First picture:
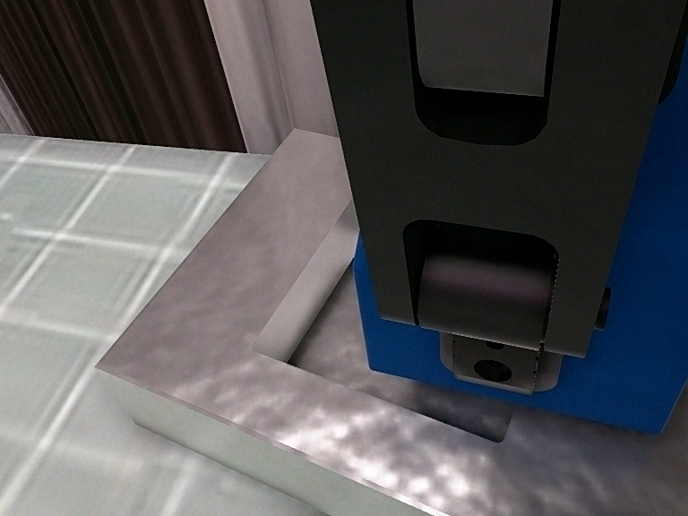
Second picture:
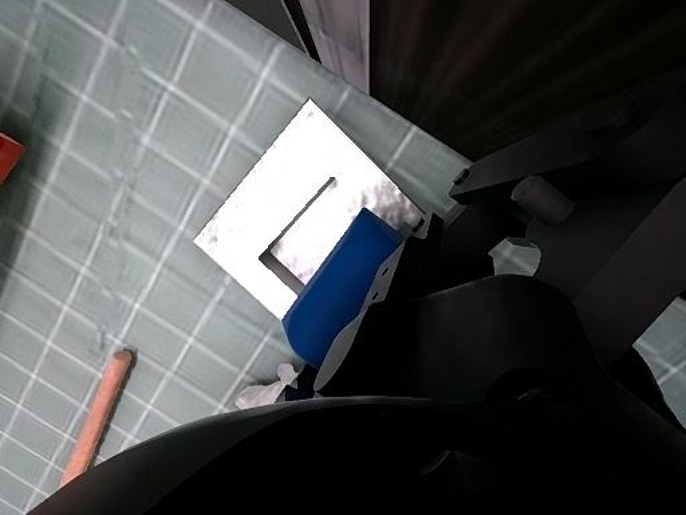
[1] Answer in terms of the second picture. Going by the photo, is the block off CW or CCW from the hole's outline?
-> It's off 7.8° CCW.
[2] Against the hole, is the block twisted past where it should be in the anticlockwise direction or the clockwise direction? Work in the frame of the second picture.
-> anticlockwise
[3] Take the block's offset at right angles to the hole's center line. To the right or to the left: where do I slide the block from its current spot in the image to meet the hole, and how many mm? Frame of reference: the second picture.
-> To the left, 25.4 mm
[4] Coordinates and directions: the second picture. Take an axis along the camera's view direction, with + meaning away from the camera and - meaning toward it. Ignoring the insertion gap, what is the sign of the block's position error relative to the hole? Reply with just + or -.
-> +
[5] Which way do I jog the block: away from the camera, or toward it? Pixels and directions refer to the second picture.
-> toward
